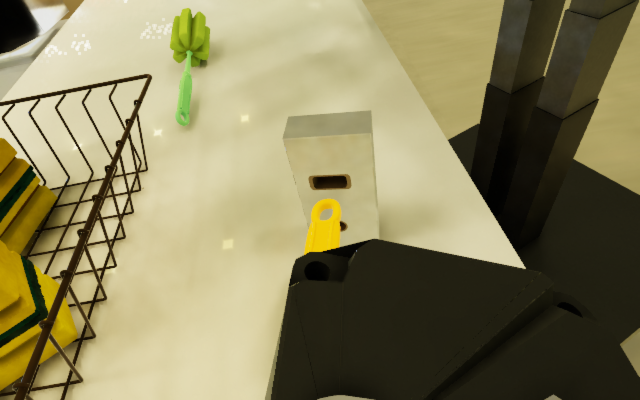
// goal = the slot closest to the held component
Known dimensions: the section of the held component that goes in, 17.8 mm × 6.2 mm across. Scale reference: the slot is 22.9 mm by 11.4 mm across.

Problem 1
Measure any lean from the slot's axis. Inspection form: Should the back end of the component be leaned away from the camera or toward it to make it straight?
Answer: The back end should be leaned 7° away from the camera.
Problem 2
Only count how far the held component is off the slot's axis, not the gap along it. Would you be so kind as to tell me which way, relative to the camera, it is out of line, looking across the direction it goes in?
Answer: Toward the camera
